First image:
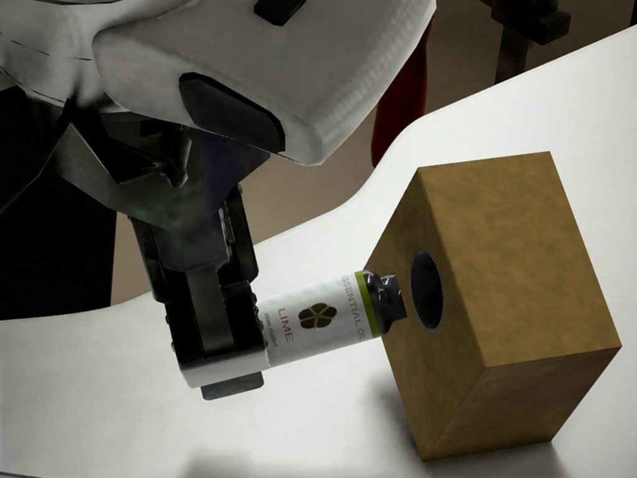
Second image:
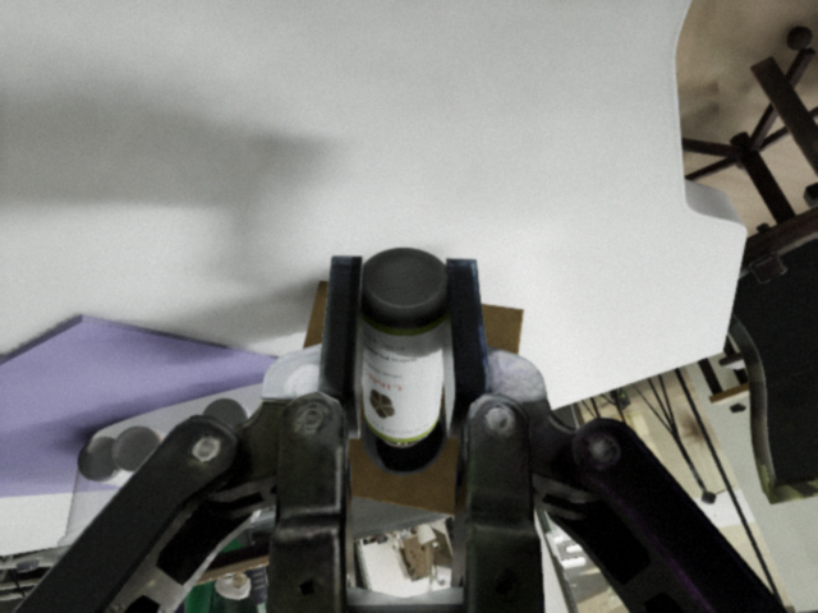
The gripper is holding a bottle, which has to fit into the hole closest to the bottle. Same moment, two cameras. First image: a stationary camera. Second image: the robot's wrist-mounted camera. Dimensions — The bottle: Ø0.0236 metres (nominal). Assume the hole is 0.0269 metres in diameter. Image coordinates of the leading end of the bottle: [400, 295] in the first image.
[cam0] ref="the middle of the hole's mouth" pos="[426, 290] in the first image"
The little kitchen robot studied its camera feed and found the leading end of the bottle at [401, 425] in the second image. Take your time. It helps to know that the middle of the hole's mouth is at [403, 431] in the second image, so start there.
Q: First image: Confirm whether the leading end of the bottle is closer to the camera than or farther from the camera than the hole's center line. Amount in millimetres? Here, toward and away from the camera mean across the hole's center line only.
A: 0.5 mm farther
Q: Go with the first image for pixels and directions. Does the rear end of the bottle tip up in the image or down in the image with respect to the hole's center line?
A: down
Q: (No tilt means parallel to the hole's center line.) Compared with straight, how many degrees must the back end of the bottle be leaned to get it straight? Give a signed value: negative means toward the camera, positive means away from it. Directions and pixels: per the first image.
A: -20.5°
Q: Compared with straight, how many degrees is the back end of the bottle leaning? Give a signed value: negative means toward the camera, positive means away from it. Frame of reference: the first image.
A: +20.5°
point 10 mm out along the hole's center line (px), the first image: [399, 294]
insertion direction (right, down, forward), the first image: [0.93, -0.12, 0.35]
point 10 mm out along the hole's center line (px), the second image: [401, 427]
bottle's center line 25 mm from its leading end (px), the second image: [402, 383]
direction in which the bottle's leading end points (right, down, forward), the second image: [-0.02, 0.65, 0.76]
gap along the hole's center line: 9.5 mm
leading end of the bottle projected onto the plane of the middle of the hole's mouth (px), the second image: [404, 429]
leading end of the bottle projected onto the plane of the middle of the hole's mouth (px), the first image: [426, 291]
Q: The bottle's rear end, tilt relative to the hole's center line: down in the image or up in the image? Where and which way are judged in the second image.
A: up
